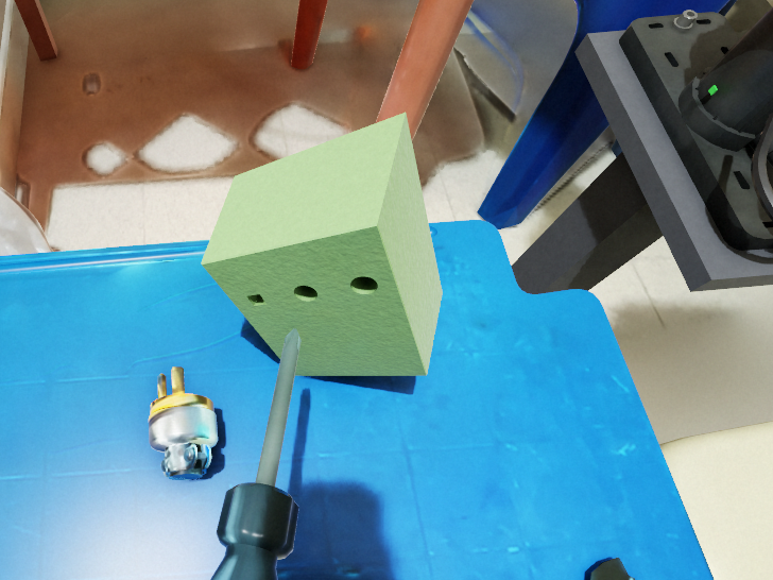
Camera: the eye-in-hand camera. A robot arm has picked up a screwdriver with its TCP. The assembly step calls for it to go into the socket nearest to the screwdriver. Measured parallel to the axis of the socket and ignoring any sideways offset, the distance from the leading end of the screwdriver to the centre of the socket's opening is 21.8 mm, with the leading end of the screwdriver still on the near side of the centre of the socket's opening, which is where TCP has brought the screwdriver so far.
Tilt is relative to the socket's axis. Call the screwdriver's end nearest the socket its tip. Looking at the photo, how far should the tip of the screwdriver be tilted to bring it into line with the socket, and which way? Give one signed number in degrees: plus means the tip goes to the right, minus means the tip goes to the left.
4.2°

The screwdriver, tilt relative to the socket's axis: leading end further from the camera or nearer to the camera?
further

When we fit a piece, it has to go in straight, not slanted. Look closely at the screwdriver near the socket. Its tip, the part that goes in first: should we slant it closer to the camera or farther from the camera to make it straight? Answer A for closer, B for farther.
A

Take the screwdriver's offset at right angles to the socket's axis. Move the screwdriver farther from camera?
Yes

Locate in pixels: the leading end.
(295, 329)

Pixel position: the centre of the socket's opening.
(305, 293)

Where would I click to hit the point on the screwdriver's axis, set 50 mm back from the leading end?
(273, 441)

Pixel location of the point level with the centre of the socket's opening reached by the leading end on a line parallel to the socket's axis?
(308, 282)

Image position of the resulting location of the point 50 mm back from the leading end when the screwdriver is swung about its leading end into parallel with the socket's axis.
(258, 451)
